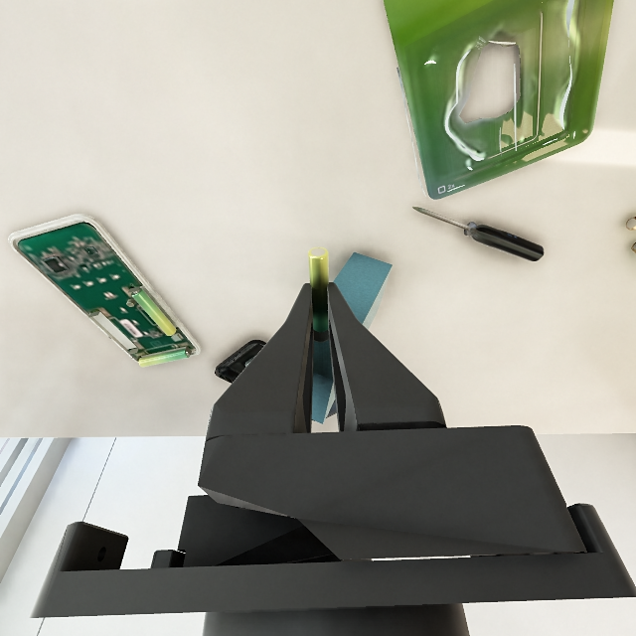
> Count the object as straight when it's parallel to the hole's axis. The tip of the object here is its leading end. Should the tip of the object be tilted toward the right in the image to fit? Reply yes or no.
no
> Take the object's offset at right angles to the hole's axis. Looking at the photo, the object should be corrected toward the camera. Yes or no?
Yes
